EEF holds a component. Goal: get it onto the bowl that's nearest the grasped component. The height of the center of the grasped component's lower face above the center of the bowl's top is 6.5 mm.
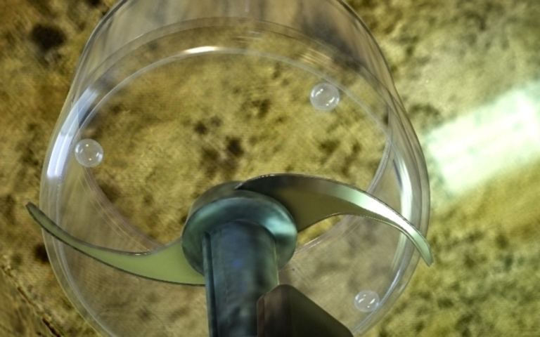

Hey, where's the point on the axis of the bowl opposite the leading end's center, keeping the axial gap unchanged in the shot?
(237, 241)
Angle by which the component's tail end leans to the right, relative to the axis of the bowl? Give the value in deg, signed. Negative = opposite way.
+1
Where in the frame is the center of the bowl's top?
(237, 230)
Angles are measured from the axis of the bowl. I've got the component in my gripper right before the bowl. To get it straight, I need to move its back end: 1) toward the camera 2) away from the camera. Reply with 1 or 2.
1
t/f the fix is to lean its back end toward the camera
true
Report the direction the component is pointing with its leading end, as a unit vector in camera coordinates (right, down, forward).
[-0.07, -0.53, 0.85]
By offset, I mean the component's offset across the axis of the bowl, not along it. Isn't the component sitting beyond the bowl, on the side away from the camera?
No
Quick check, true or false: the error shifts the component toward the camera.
True
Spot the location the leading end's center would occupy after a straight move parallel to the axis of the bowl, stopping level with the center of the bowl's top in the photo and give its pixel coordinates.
(238, 209)
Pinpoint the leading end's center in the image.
(238, 219)
